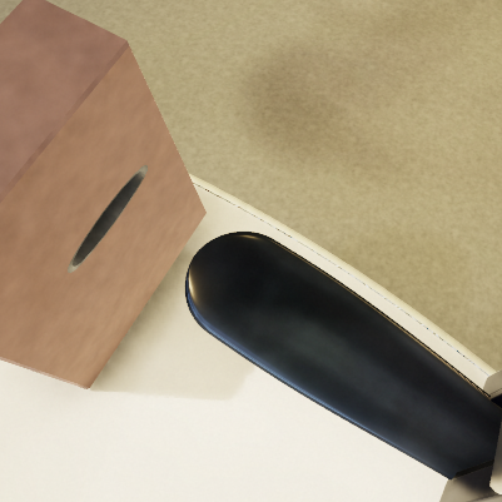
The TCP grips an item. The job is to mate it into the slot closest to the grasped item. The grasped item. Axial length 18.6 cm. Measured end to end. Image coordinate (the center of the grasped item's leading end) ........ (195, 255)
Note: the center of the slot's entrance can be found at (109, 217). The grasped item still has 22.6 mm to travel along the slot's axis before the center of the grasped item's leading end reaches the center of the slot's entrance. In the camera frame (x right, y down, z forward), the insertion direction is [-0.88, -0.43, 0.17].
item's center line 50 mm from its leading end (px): (433, 409)
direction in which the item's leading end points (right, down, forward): [-0.84, -0.54, 0.03]
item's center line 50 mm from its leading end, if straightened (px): (450, 394)
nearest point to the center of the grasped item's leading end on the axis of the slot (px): (206, 269)
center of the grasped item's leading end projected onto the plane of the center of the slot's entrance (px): (91, 199)
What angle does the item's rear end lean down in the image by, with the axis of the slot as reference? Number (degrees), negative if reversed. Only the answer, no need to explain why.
4
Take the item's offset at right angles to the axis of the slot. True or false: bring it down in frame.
True
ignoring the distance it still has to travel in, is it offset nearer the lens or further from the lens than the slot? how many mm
nearer the lens, 10.5 mm
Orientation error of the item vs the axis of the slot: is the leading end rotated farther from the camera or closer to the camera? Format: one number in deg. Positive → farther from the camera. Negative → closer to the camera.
-9
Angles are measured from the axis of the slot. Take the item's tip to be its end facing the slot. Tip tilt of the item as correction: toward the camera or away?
As correction, the tip should be tilted 9° away from the camera.
